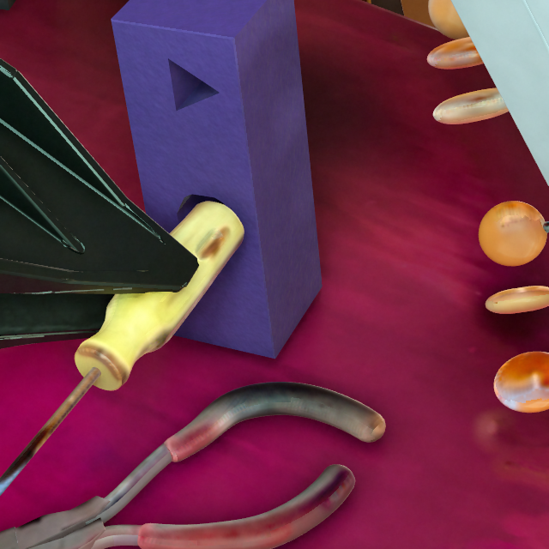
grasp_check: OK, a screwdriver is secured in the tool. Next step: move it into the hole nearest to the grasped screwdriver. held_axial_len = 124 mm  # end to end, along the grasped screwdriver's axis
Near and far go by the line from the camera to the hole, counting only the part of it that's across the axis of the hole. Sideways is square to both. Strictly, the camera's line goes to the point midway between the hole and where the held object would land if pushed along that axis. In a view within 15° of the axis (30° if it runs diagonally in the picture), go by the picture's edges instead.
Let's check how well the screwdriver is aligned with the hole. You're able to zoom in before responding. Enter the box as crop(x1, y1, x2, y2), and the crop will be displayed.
crop(80, 120, 330, 370)
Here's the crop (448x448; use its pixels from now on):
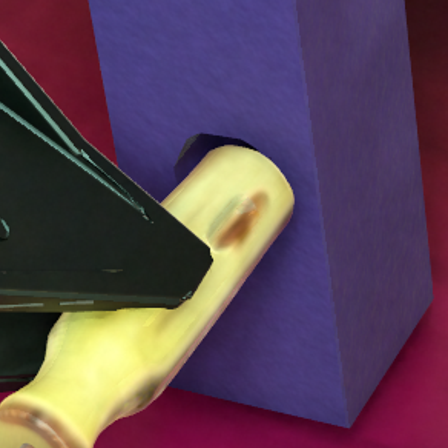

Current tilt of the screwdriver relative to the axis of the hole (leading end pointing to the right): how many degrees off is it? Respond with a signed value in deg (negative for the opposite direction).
2.1

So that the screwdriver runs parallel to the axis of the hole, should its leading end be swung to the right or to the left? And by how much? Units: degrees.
Left, 2.1°

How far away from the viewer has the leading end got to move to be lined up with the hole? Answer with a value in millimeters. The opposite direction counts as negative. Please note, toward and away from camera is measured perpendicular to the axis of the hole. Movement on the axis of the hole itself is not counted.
5

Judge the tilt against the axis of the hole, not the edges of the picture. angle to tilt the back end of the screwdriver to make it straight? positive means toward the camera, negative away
+4.9°
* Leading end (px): (252, 183)
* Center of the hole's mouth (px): (230, 184)
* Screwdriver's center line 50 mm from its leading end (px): (89, 378)
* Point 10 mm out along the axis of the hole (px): (203, 219)
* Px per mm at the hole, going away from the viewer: 4.2
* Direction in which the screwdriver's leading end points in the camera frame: [0.48, -0.62, 0.62]
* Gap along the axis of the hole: 2 mm
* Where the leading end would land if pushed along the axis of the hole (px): (256, 177)
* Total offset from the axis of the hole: 6 mm
